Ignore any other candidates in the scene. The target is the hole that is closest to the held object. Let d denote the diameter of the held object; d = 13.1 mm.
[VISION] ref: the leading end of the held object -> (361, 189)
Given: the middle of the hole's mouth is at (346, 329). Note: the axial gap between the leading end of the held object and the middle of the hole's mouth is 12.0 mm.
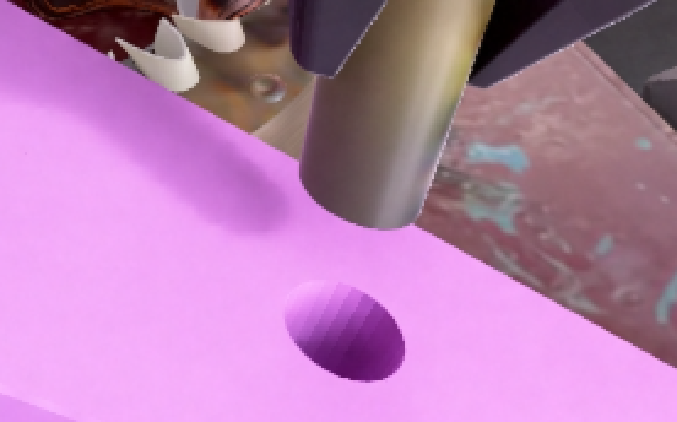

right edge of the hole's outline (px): (403, 361)
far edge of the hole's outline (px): (365, 292)
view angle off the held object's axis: 58°
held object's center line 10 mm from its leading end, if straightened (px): (400, 110)
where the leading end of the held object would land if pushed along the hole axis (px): (322, 268)
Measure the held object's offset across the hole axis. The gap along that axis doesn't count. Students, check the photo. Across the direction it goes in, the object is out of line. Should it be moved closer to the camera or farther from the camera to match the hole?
Closer
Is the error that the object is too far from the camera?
Yes
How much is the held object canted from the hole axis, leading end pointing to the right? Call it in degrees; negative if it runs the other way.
9
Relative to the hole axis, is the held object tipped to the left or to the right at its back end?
left
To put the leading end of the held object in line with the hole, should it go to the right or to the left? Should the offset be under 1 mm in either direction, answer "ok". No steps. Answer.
right
